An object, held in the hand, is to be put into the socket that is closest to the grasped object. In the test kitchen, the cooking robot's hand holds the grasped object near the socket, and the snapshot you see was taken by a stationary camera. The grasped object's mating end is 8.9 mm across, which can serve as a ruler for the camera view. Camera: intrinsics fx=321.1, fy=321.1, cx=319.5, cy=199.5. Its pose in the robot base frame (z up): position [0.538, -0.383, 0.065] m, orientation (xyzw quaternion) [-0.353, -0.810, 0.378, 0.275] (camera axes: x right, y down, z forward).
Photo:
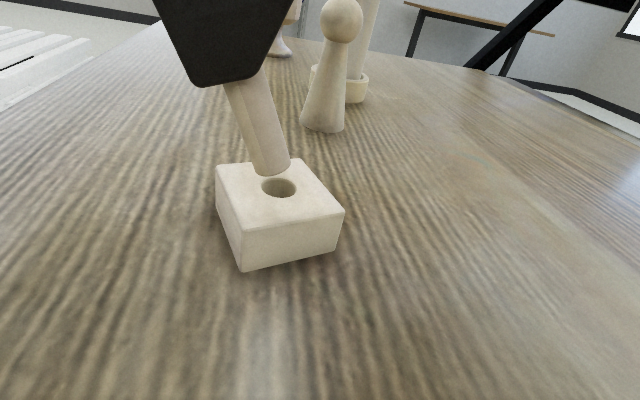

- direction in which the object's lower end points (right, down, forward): [0.20, 0.80, 0.56]
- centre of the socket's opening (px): (279, 186)
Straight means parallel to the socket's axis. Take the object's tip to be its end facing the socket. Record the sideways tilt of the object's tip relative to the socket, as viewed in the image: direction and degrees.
Right, 22°
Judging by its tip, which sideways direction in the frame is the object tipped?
Right
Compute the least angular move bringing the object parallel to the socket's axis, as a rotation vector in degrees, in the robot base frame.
[-17, -13, 0]
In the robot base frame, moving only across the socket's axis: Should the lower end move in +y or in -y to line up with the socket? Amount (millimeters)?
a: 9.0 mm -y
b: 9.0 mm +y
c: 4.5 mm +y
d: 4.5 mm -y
d
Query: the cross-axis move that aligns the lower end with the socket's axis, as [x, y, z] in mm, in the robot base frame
[-8.3, -4.5, 0.0]
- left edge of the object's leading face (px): (255, 171)
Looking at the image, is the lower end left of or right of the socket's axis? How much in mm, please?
left, 1.9 mm
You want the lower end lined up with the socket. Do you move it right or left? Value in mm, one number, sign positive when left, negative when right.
-1.9
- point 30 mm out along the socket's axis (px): (293, 78)
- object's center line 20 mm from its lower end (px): (246, 83)
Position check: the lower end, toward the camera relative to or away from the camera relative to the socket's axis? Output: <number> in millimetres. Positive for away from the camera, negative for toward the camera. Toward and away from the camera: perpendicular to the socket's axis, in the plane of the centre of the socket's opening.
-9.2
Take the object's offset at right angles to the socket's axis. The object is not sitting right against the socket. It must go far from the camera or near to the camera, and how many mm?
Far from the camera, by 9.2 mm.
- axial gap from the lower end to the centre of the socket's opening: 11.1 mm
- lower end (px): (273, 167)
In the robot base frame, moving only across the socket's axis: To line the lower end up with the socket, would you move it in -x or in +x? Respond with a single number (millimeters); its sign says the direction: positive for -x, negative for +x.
+8.3
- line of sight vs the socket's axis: 57°
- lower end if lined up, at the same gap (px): (283, 151)
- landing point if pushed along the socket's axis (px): (269, 204)
